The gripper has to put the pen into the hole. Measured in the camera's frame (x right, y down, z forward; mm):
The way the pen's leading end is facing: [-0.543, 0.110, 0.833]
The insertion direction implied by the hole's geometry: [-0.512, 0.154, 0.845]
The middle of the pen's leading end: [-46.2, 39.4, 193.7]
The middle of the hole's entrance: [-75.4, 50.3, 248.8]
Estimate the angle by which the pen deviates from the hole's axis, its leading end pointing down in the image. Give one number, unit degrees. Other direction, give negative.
-2
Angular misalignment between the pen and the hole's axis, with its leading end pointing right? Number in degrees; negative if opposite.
-2
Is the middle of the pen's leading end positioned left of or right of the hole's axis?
left
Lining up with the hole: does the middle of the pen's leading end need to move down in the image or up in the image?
down
